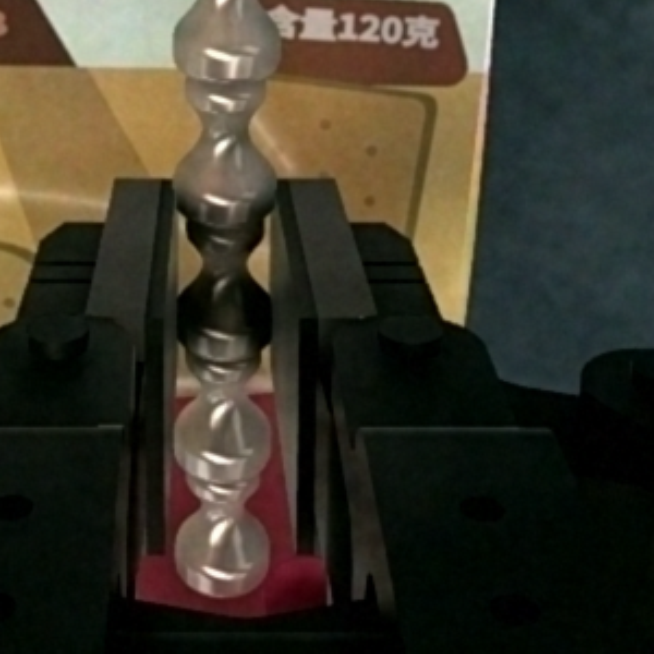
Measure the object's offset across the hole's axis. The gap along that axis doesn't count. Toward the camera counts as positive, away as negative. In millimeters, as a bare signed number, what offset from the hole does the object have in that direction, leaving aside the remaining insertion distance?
2.2
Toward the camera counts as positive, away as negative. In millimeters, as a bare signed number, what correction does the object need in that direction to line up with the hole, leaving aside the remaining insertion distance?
-2.2
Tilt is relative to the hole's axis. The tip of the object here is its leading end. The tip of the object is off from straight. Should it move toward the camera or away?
away
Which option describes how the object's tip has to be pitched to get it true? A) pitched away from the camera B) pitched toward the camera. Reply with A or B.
A
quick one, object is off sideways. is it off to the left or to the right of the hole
to the left
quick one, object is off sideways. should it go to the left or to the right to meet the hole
to the right
